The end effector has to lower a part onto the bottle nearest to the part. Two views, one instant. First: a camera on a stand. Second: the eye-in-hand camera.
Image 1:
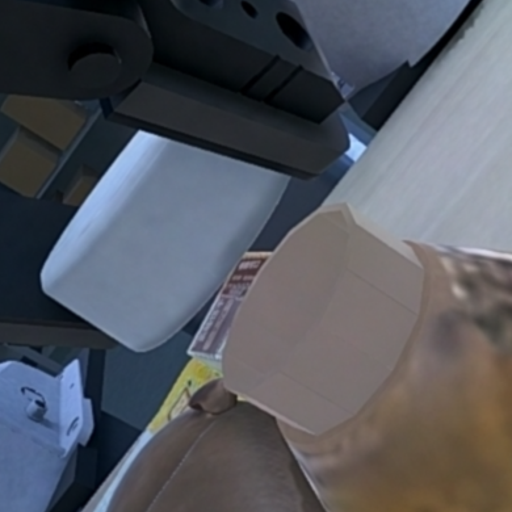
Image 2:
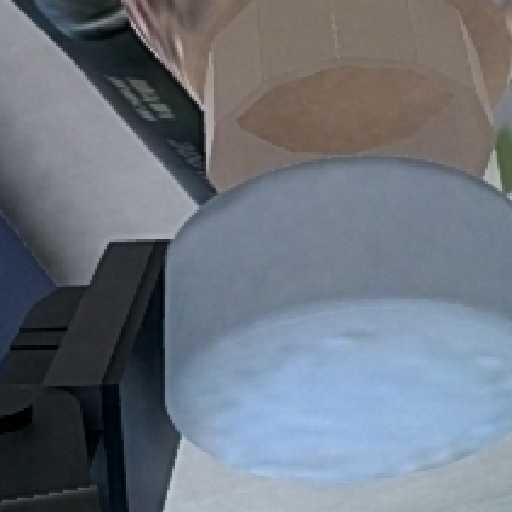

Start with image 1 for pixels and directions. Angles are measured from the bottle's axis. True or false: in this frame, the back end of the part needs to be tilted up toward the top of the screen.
False
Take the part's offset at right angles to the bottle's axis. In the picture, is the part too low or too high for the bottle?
It's too high in the picture.
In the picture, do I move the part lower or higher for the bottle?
Move it lower in the picture.
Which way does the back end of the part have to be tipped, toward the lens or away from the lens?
Toward the lens
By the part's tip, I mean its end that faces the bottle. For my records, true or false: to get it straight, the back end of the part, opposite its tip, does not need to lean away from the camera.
True
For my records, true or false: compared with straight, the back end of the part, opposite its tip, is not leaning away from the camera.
False
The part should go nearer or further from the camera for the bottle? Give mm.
Further, 1.1 mm.
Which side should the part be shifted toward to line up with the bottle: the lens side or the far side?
the far side
